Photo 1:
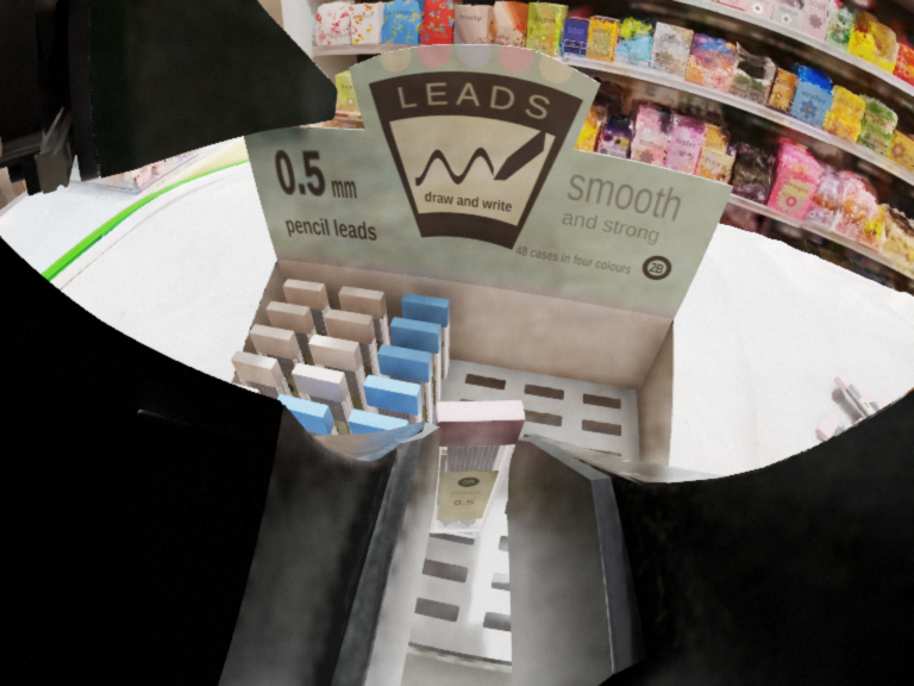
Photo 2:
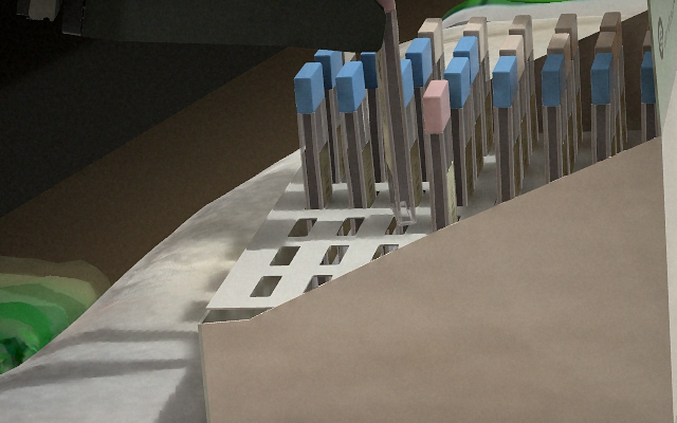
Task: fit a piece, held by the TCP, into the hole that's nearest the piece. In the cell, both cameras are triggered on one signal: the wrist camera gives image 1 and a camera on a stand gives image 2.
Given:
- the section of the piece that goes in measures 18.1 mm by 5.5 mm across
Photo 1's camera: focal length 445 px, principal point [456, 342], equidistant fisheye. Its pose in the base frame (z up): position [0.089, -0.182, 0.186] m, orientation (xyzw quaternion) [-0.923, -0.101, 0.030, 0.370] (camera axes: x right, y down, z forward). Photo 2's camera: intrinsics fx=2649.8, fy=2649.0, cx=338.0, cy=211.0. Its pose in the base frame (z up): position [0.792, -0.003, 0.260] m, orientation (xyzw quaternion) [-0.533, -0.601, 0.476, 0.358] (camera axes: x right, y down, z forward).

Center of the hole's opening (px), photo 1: [450, 533]
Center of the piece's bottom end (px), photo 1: [455, 526]
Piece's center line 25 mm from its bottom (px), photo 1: [461, 499]
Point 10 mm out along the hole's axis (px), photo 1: [450, 523]
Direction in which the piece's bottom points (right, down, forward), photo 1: [-0.07, 0.67, 0.74]
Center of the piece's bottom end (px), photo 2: [403, 215]
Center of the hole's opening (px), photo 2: [398, 225]
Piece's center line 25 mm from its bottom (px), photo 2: [395, 132]
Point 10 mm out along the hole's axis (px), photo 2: [396, 192]
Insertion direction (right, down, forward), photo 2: [0.08, 0.95, 0.29]
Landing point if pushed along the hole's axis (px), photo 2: [404, 227]
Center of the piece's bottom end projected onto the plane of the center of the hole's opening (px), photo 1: [455, 529]

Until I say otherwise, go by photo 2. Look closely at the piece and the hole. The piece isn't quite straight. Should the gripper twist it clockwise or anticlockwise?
clockwise

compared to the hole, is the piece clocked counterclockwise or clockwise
counterclockwise

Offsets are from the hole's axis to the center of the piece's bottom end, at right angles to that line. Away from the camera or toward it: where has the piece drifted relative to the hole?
Toward it

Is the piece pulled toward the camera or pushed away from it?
pulled

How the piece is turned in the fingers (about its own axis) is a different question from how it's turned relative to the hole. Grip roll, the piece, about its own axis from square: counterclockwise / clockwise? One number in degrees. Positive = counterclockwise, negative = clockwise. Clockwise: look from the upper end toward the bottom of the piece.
+9

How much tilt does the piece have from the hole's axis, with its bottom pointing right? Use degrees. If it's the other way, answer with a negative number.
+1

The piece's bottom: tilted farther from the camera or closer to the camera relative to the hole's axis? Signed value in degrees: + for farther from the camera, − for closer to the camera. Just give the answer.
+3

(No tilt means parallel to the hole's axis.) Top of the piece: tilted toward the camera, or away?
Toward
